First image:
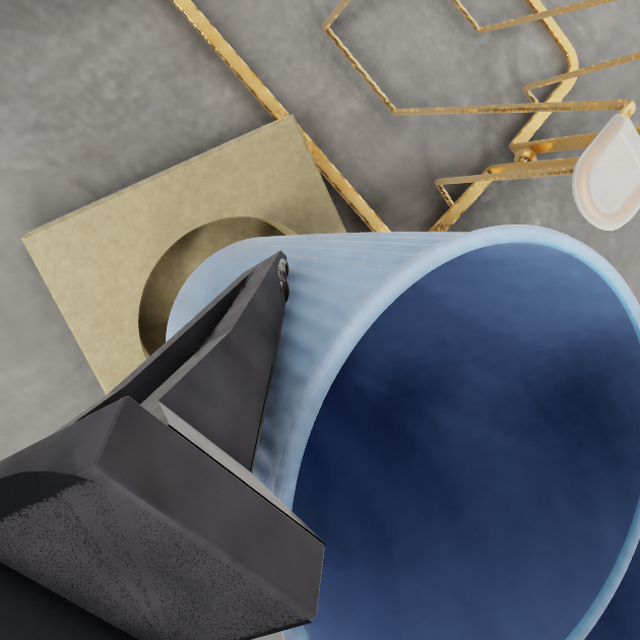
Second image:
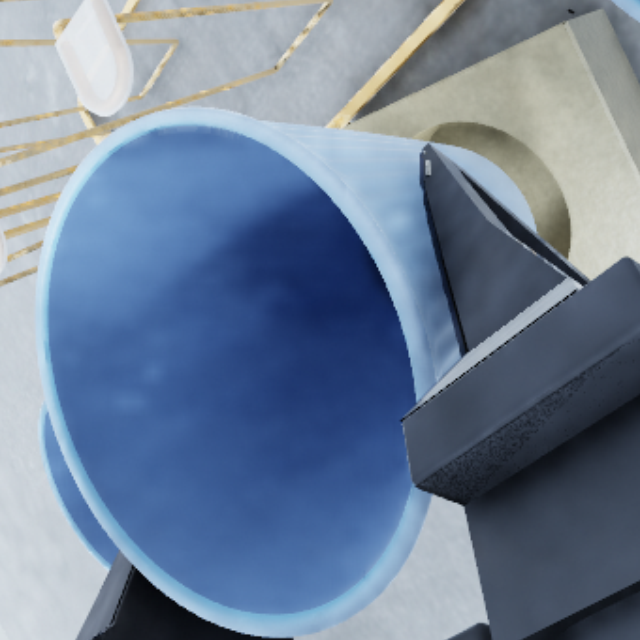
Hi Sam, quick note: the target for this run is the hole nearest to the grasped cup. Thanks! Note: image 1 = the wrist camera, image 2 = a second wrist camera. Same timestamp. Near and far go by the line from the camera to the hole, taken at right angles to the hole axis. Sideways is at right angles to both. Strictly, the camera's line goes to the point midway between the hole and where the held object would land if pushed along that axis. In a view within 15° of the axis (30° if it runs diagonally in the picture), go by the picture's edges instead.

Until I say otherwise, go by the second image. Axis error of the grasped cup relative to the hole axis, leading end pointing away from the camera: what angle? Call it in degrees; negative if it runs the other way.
9
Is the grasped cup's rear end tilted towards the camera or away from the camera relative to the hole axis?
Towards
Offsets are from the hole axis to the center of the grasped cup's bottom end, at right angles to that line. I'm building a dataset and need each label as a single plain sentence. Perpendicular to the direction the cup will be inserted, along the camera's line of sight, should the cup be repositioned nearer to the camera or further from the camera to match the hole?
It should be repositioned further from the camera.
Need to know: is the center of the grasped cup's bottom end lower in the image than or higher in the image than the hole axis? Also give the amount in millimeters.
0.2 mm higher
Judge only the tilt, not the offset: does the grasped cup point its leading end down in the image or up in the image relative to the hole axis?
Down
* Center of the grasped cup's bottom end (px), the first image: x=258, y=329
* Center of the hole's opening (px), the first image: x=241, y=314
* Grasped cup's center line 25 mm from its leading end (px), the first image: x=294, y=351
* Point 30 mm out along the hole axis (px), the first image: x=261, y=332
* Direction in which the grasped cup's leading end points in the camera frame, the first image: [-0.52, -0.06, 0.85]
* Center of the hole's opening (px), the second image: x=470, y=218
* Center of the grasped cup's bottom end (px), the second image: x=444, y=238
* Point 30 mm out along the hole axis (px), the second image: x=428, y=253
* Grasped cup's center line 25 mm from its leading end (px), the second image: x=408, y=257
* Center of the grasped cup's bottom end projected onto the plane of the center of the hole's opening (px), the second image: x=472, y=215
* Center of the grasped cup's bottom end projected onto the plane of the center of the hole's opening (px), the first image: x=245, y=317
